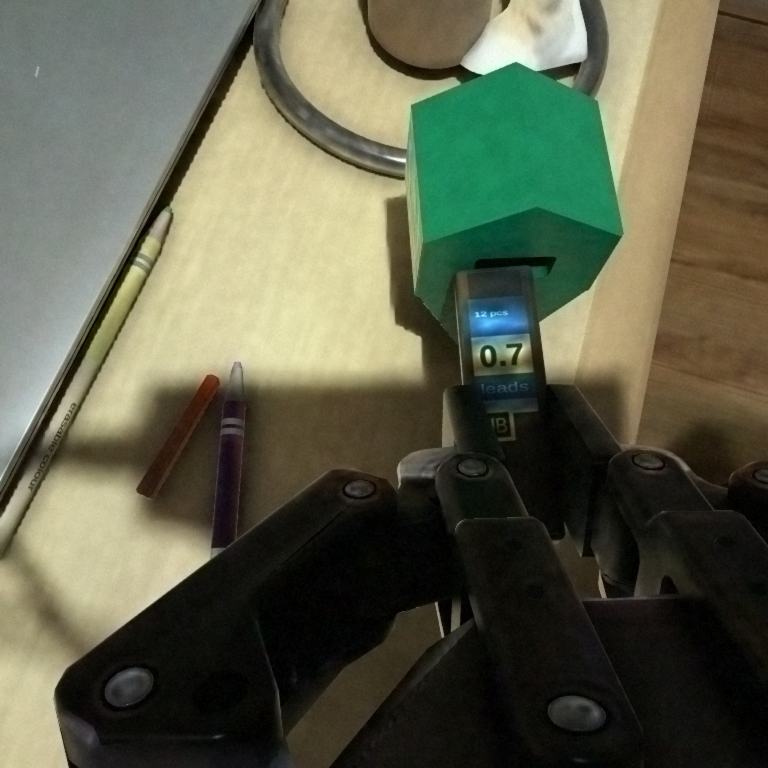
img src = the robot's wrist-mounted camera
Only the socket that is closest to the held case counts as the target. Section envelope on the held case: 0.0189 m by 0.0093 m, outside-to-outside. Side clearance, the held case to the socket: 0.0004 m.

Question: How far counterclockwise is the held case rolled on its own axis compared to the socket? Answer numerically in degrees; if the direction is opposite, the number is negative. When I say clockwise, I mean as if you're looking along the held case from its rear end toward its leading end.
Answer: 7

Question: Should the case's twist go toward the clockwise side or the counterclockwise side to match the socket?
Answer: clockwise

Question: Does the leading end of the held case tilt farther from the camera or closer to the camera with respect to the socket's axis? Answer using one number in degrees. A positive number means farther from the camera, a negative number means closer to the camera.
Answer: 0

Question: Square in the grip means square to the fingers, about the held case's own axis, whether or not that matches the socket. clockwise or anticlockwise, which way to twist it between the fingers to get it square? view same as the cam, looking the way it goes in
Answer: clockwise

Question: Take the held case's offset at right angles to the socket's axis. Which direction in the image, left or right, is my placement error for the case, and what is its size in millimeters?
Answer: Left, 5 mm

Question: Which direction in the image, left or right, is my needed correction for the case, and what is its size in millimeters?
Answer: Right, 5 mm

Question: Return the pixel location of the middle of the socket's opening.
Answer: (512, 268)

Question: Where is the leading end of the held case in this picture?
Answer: (492, 274)

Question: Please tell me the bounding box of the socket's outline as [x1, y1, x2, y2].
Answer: [470, 256, 557, 279]

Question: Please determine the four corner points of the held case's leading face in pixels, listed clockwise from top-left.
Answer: (453, 268), (532, 262), (528, 280), (453, 286)

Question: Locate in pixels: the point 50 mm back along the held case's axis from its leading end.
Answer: (512, 473)

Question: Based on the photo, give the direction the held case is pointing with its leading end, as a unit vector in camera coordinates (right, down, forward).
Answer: [-0.04, -0.94, 0.34]

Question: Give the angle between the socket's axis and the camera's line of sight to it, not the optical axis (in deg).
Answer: 62 degrees

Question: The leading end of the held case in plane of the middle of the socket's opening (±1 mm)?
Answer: yes

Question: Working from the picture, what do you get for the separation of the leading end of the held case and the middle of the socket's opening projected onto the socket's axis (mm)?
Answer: 1 mm

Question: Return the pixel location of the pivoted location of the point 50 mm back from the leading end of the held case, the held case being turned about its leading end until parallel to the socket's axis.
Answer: (516, 473)

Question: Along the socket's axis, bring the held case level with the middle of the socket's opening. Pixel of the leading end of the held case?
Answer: (491, 271)
